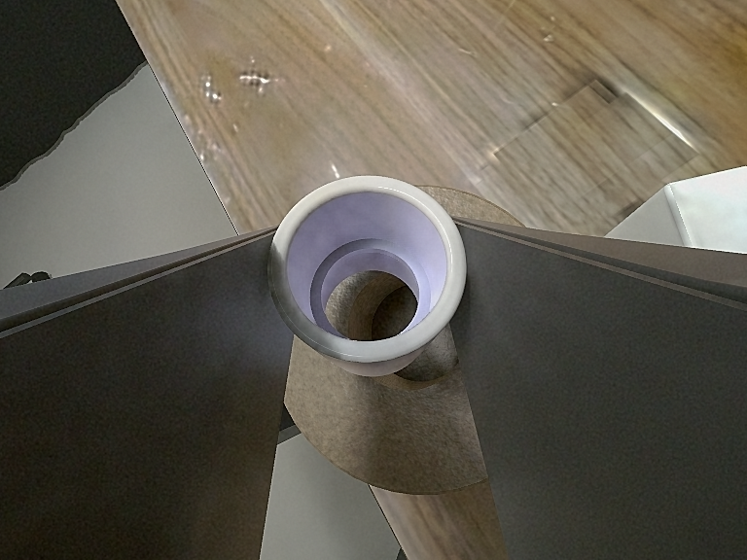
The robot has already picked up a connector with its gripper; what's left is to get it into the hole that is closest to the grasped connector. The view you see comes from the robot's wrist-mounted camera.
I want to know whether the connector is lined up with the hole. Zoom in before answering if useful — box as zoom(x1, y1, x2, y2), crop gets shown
zoom(160, 90, 560, 490)
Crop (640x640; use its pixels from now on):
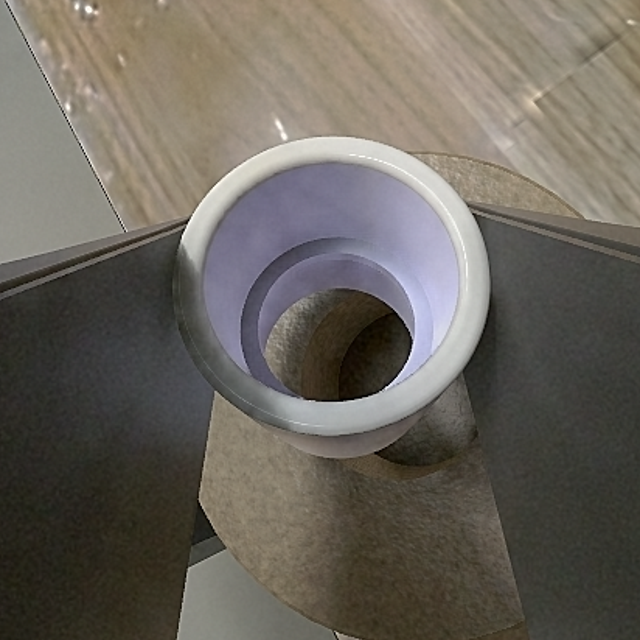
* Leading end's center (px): (340, 361)
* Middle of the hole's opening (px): (392, 379)
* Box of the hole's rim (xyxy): [301, 284, 491, 479]
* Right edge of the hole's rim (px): (492, 377)
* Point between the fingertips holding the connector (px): (324, 233)
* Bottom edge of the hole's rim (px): (393, 480)
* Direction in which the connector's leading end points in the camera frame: [0.02, 0.31, 0.95]
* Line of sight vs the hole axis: 11 deg
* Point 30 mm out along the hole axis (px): (350, 366)

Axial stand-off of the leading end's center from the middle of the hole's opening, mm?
Can't tell exactly from nearly end-on: about 1 to 12 mm. A look from the side would help.
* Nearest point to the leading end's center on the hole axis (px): (387, 377)
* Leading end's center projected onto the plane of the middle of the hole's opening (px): (346, 363)

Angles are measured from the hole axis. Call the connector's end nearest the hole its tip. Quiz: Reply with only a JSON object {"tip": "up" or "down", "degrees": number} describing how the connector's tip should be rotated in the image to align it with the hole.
{"tip": "up", "degrees": 7}

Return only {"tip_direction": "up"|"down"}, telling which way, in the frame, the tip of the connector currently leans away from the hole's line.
{"tip_direction": "down"}

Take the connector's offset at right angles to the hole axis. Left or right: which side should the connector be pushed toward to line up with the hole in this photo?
right

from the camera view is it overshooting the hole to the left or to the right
to the left

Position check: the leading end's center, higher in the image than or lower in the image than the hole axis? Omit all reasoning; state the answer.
Higher

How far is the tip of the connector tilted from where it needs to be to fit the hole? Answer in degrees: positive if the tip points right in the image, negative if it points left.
-14°

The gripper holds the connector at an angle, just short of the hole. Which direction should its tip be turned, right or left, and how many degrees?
Right, 14 degrees
